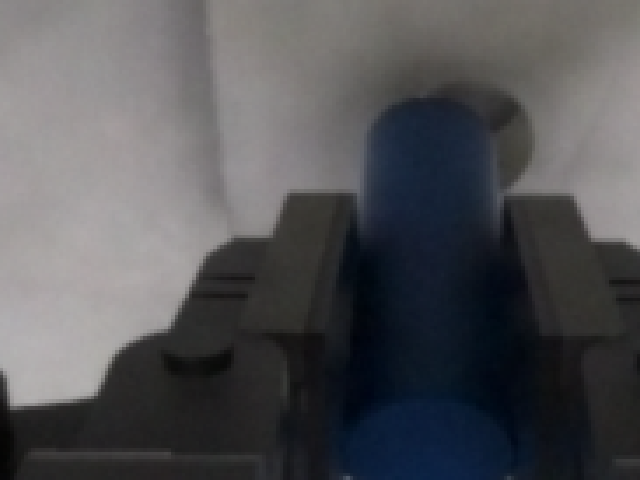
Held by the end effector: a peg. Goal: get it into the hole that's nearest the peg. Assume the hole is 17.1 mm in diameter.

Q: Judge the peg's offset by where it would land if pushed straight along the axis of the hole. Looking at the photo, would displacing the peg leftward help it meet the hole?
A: No
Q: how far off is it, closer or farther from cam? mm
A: closer, 1.8 mm
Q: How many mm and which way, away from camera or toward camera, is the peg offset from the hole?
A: 1.8 mm toward the camera.
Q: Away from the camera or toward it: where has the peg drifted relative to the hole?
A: Toward it
